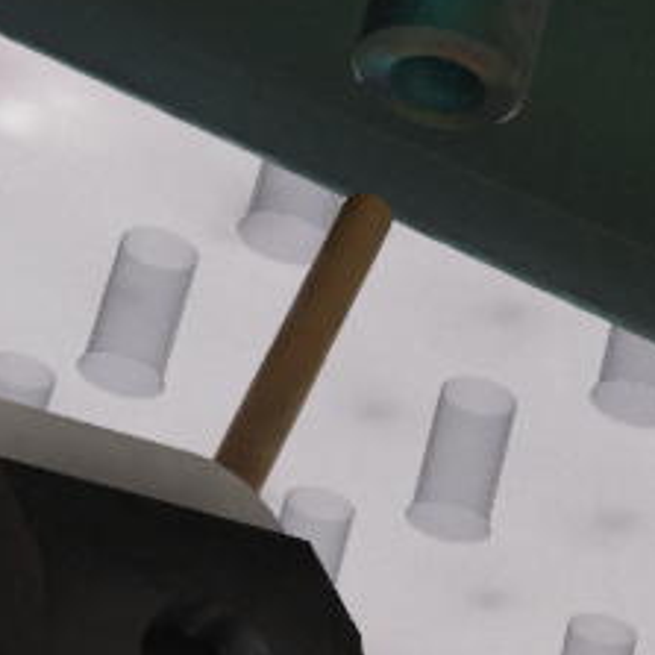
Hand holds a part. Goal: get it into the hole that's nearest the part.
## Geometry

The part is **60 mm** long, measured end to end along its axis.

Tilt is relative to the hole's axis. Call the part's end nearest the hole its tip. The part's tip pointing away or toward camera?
away
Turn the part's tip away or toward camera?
toward
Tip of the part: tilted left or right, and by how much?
Right by 7°
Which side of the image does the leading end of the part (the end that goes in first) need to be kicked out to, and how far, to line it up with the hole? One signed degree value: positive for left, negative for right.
7°
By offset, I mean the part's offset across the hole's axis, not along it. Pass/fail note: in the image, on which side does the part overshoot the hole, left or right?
Left
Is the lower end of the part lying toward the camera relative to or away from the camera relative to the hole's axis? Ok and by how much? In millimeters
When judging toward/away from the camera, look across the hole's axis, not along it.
Away, 9.8 mm
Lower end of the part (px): [369, 210]
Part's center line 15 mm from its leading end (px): [270, 406]
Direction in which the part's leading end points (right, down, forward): [0.27, -0.54, 0.79]
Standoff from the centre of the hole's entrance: 1.6 mm
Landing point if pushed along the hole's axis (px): [376, 183]
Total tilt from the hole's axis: 22°
